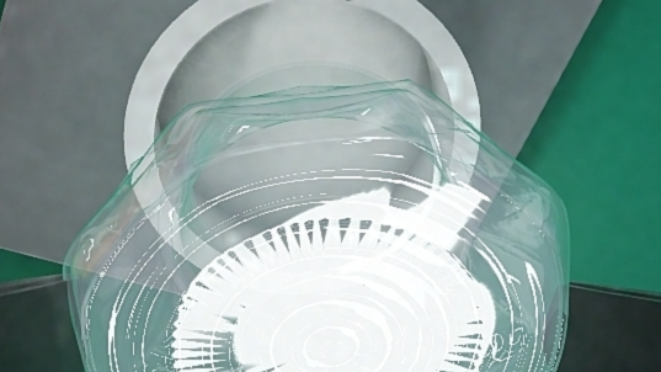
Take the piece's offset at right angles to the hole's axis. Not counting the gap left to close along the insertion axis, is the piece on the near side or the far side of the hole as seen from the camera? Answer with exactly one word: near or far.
far
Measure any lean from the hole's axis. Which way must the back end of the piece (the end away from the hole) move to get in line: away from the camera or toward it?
Toward it
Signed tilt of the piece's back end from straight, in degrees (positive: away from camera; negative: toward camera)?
+4.1°
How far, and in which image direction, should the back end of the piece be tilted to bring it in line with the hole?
4.7° to the right
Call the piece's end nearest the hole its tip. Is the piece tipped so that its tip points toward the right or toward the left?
Its tip points toward the right.
